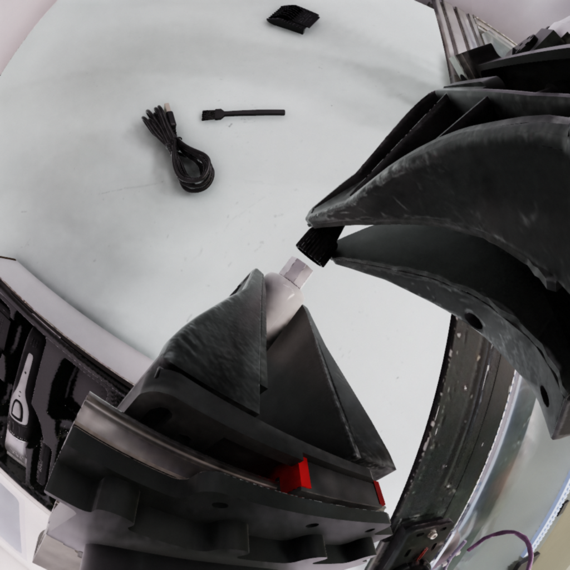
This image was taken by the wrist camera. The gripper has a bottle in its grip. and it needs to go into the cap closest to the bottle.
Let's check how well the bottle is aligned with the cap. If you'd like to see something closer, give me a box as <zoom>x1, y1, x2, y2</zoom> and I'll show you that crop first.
<zoom>240, 220, 350, 330</zoom>
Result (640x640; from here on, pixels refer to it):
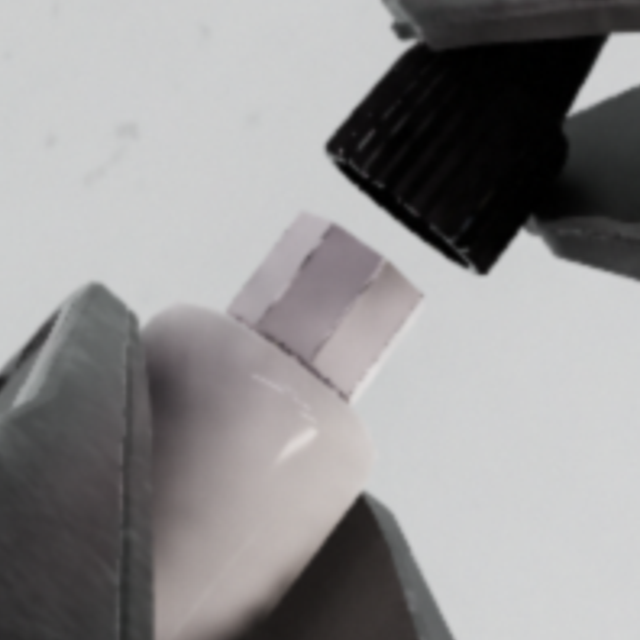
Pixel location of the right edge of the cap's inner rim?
(470, 269)
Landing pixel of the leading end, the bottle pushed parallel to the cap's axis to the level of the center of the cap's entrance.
(403, 209)
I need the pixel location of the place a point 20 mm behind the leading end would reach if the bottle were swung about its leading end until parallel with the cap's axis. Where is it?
(195, 469)
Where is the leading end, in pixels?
(363, 260)
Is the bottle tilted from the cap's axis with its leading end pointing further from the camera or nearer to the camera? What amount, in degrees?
further, 7.2°
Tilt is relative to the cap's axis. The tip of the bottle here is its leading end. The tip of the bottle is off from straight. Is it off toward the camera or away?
away
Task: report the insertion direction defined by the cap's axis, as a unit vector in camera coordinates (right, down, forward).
[0.62, -0.78, -0.03]
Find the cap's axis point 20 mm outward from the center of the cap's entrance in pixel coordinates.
(239, 417)
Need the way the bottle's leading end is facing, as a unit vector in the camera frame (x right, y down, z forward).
[0.60, -0.80, 0.09]
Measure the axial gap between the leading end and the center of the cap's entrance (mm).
4.9 mm
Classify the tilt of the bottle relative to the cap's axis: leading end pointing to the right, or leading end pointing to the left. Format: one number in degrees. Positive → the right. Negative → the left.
-1.9
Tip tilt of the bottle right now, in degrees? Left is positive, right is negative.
+1.9°
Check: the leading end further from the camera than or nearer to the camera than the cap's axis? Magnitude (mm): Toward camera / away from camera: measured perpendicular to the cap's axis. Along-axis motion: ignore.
Unclear from this view: somewhere between 7.0 mm nearer and 4.0 mm further. I'd look again from closer, or from another side.
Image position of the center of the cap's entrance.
(402, 214)
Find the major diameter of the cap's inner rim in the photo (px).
173 px
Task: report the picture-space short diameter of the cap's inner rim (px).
17 px
